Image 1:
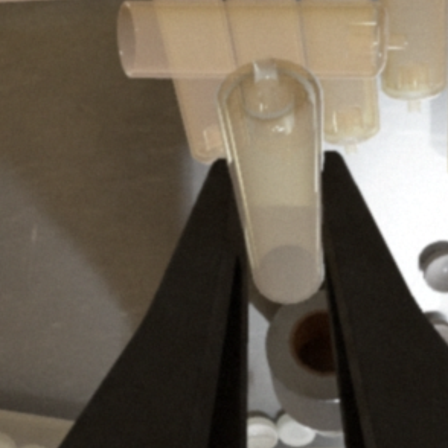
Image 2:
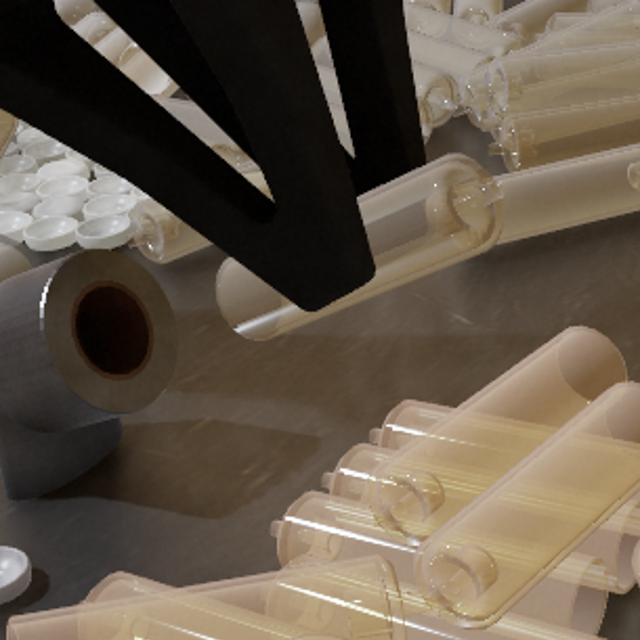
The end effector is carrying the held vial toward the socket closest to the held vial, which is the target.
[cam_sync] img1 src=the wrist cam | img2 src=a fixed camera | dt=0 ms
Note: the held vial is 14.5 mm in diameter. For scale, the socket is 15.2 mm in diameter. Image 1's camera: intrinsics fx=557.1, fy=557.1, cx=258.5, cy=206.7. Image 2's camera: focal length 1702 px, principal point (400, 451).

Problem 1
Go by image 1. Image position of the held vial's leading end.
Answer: (288, 271)

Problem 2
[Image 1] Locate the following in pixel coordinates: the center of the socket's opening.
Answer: (325, 341)

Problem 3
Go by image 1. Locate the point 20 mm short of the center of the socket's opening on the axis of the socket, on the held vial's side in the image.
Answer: (324, 298)

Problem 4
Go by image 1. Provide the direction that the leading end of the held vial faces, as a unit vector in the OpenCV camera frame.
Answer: [0.10, 0.57, 0.81]

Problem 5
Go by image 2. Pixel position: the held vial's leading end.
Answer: (250, 297)

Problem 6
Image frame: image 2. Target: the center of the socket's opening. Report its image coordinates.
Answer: (113, 330)

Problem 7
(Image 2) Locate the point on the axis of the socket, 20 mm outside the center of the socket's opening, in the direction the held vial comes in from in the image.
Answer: (190, 305)

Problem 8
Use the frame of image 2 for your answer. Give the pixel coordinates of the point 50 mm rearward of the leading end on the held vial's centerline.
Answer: (477, 198)

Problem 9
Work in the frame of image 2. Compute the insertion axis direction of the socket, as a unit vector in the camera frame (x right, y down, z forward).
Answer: [-0.72, 0.15, 0.67]

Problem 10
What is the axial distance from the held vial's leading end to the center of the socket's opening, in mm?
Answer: 26 mm

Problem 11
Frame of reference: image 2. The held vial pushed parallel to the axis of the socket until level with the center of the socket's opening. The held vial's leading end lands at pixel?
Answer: (148, 330)

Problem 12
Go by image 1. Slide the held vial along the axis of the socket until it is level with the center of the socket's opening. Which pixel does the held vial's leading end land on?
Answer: (295, 330)

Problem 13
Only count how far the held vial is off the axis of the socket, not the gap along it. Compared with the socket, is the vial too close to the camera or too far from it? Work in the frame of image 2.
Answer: Too far

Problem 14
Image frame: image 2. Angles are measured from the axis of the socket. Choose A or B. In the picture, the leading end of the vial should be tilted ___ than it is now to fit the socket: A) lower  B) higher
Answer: B

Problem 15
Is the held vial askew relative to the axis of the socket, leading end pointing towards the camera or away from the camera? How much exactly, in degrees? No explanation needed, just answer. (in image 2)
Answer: away, 1°

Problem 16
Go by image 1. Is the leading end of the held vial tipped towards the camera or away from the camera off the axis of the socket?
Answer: away

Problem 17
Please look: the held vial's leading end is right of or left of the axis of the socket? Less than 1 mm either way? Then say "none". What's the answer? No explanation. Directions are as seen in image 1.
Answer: left

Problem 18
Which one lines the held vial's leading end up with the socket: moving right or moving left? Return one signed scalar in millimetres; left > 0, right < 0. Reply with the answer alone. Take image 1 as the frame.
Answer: -7
